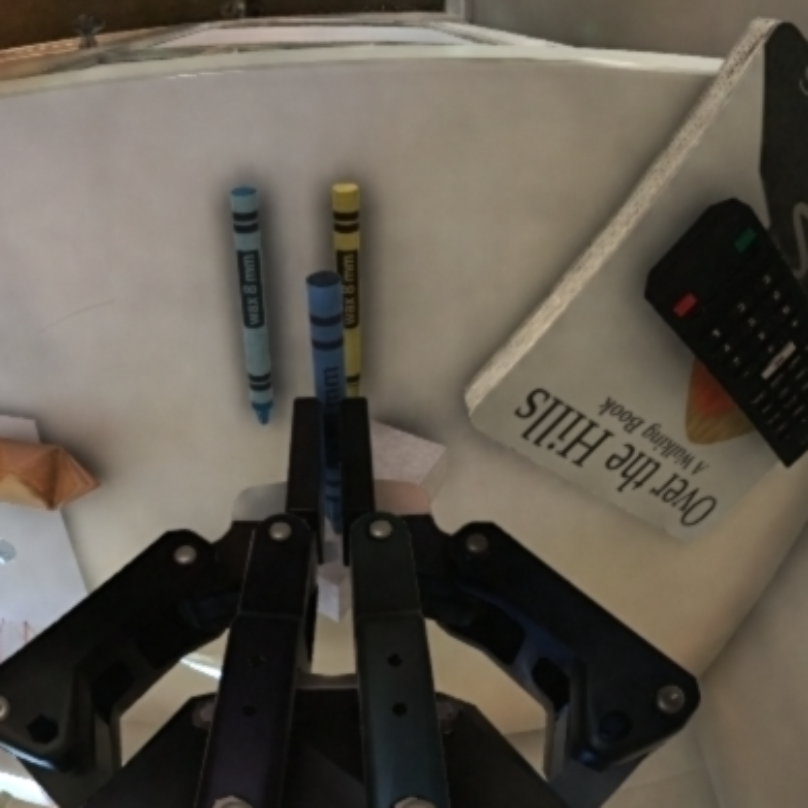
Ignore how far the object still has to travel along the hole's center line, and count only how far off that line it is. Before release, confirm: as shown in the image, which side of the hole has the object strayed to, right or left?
Right

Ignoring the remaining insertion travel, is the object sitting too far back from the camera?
Yes.

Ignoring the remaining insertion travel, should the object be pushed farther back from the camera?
No.
